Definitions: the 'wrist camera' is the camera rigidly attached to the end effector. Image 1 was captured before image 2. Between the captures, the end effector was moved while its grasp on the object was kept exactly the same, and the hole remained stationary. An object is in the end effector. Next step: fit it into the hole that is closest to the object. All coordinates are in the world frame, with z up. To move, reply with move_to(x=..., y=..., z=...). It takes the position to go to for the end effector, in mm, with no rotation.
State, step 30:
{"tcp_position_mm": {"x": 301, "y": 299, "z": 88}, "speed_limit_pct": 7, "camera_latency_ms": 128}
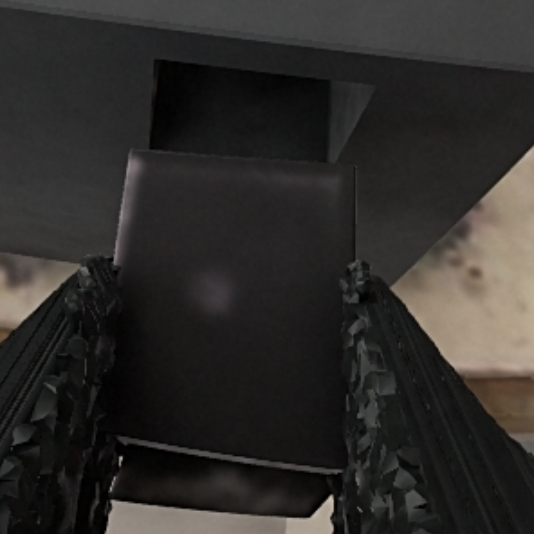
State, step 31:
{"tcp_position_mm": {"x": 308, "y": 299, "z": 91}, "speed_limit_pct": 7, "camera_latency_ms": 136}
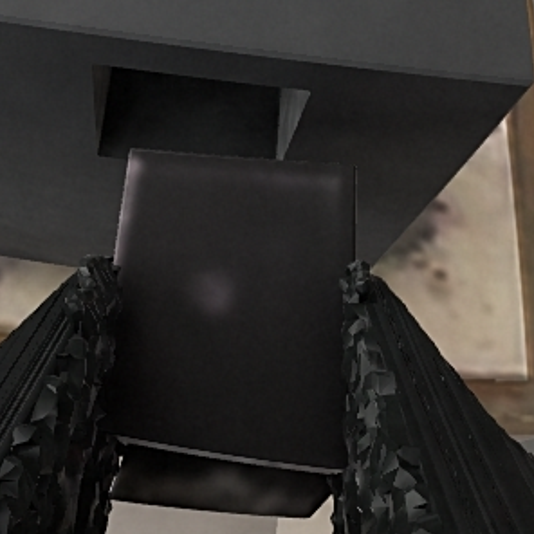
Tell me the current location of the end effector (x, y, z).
{"x": 308, "y": 299, "z": 91}
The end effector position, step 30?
{"x": 301, "y": 299, "z": 88}
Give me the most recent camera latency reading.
136 ms
